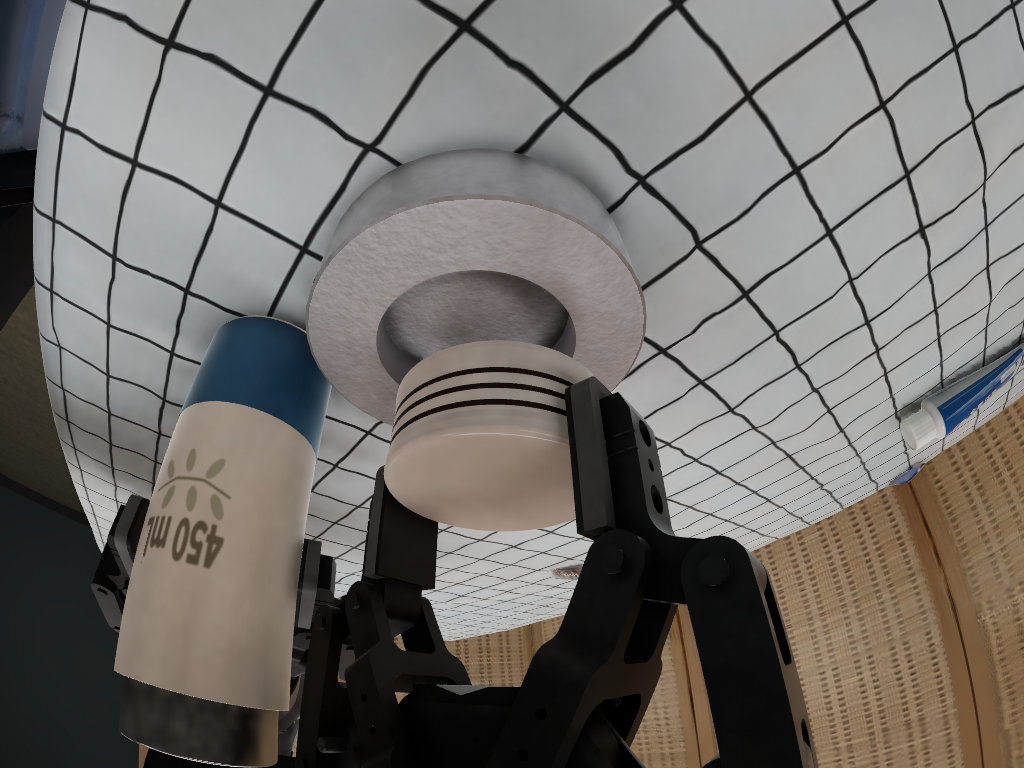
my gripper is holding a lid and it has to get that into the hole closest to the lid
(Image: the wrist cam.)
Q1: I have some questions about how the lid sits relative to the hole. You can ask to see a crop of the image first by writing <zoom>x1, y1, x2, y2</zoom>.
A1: <zoom>190, 150, 670, 630</zoom>
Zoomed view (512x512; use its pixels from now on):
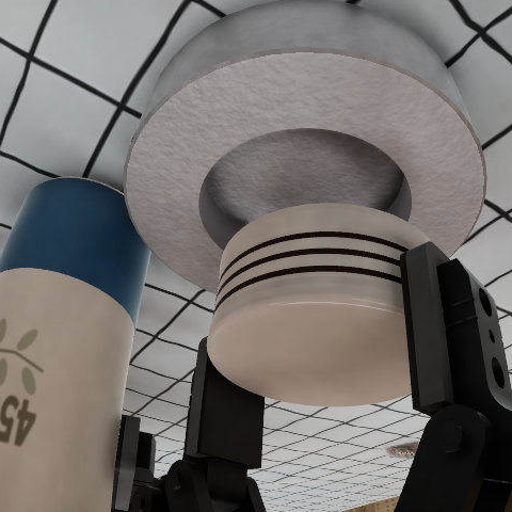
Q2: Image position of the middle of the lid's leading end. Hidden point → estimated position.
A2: (331, 279)
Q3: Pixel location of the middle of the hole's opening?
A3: (305, 213)
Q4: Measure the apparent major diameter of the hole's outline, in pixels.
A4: 213 px
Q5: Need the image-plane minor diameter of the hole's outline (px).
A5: 147 px
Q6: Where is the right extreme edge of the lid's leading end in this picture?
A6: (440, 281)
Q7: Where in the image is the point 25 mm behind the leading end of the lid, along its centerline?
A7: (329, 359)
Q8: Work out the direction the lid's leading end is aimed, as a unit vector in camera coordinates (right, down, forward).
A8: [0.00, -0.78, 0.62]
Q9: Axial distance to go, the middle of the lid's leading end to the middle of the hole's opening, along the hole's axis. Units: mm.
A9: 25.2 mm
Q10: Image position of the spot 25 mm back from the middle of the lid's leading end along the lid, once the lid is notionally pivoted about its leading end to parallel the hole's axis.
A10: (335, 359)
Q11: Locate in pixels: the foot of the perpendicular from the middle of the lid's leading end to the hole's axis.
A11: (306, 279)
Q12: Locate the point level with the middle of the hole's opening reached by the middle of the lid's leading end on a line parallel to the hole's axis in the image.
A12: (327, 214)
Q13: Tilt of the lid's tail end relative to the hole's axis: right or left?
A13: Left
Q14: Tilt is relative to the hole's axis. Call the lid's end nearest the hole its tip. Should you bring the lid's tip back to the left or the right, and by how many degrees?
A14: The left, 4°
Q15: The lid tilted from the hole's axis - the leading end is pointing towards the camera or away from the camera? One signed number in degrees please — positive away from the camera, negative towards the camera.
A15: 0
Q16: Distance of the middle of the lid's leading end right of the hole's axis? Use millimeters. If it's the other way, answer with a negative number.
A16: 7.1
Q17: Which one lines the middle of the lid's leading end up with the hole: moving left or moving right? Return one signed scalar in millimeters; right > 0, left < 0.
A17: -7.1
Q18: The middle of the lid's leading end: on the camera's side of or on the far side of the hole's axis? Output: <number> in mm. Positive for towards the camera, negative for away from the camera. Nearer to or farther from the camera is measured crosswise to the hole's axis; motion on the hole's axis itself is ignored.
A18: -0.8
